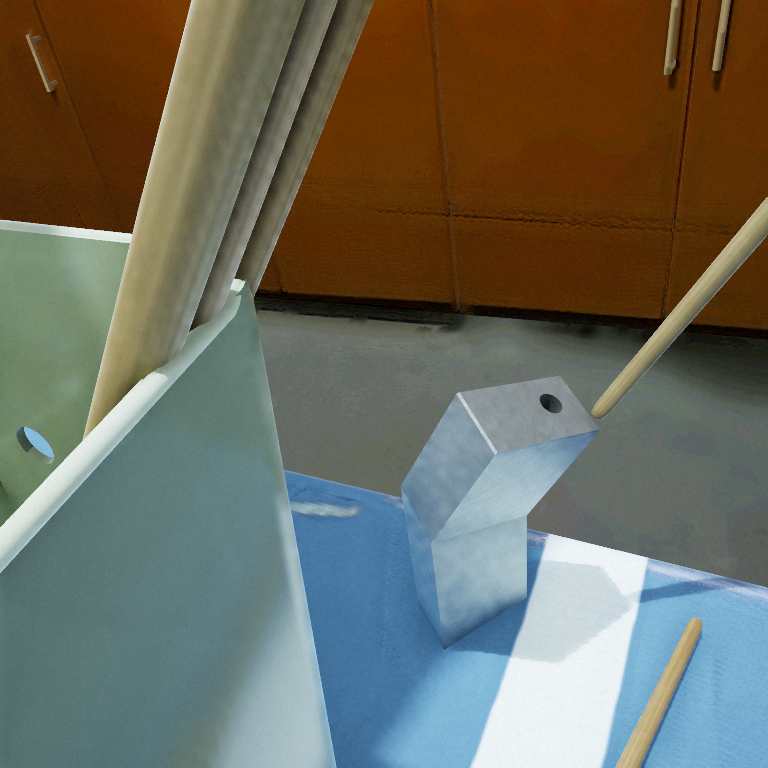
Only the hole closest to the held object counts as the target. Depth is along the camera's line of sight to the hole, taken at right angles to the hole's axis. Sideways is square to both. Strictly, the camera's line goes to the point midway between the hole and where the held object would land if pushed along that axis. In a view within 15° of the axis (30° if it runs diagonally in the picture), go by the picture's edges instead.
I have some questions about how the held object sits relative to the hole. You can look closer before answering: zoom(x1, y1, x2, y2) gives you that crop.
zoom(510, 270, 690, 450)
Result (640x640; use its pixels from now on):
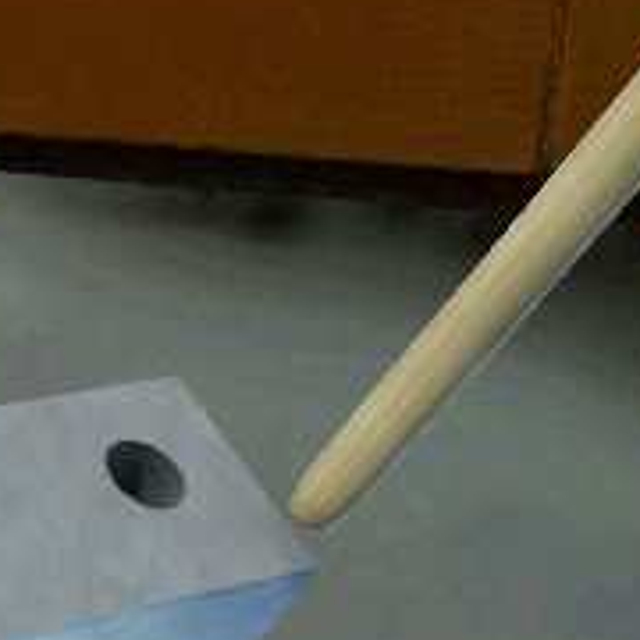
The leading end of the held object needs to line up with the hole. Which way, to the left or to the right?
left
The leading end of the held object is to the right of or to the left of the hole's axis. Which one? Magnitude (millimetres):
10 mm right
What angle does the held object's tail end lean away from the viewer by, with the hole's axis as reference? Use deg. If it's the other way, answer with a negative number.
17
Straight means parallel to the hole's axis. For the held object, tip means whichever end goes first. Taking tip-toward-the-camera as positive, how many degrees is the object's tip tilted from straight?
17 degrees
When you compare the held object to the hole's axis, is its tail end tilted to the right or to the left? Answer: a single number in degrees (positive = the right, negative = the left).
1
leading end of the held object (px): (303, 522)
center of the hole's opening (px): (146, 474)
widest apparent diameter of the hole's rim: 92 px
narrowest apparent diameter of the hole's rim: 55 px
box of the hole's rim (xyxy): [105, 439, 187, 509]
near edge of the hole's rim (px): (127, 496)
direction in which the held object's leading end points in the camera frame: [-0.49, 0.74, 0.46]
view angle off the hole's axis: 52 degrees
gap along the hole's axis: 1 mm
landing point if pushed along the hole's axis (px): (299, 527)
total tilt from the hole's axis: 17 degrees
